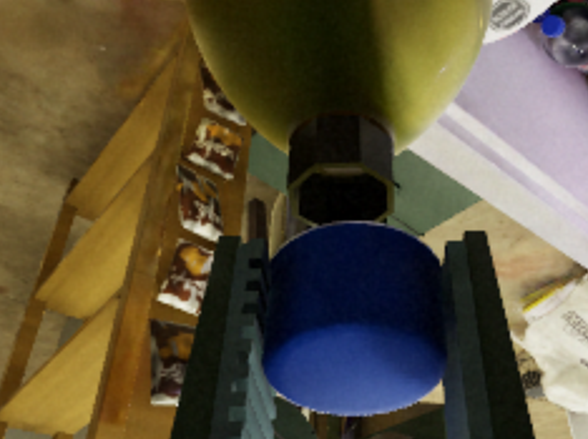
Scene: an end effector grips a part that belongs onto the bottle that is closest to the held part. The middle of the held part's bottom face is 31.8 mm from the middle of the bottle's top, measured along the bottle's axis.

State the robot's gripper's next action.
Swing the part's rear end 6° to the far side, pivoting on its leading end. Shift the part 3 mm left and 13 mm to the far side. Then guide it straight on.

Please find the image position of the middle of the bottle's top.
(341, 200)

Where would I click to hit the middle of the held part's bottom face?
(355, 284)

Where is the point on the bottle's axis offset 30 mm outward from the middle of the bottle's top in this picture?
(341, 315)

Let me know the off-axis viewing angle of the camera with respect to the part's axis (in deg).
50°

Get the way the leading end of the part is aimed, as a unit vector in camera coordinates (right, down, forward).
[-0.04, -0.73, 0.68]

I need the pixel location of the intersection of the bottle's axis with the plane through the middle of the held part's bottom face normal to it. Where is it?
(341, 322)

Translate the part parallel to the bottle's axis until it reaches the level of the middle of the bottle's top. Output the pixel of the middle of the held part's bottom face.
(353, 158)
